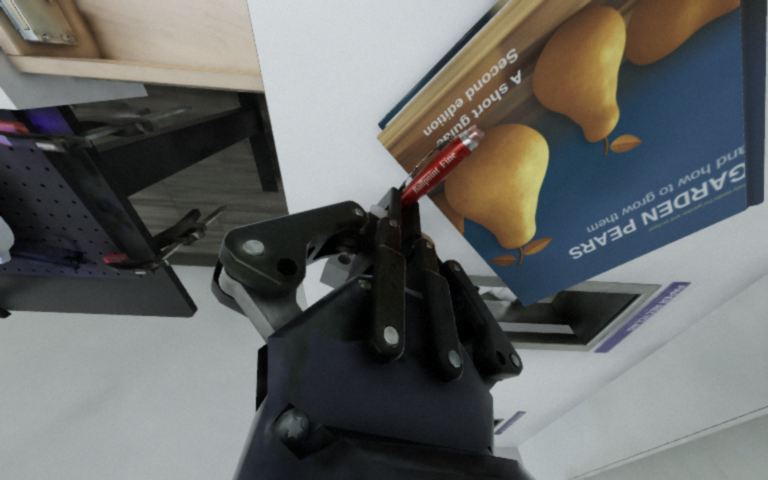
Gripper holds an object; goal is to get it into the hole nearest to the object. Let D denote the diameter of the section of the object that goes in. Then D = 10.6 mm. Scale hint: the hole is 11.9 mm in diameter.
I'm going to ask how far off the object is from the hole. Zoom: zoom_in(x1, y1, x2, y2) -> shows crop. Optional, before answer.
zoom_in(290, 210, 390, 310)
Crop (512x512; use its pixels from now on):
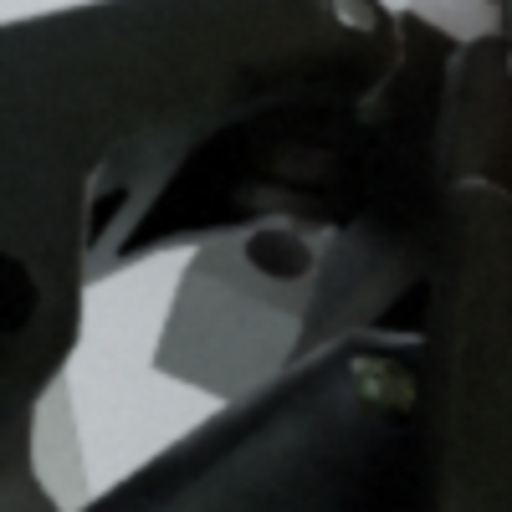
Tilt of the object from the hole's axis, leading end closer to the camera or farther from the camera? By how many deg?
farther, 14 degrees
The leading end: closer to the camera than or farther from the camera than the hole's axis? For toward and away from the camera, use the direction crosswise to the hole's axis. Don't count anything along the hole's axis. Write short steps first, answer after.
Leading end at (298, 226), hole at (279, 253)
Gap along the axis ≈ 3.3 mm
Pushed straight in, it lands at (292, 240)
Its miss has a component of 16.8 px farther from the camera
Scale that way ≈ 3.91 px/mm
Offset = 16.8 / 3.91 = 4.3 mm
Answer: farther
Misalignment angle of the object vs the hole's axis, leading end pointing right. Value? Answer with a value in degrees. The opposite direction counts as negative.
-16
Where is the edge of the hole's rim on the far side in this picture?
(288, 232)
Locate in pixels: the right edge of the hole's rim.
(313, 266)
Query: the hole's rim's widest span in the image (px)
71 px
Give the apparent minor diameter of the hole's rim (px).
47 px
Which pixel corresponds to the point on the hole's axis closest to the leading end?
(285, 239)
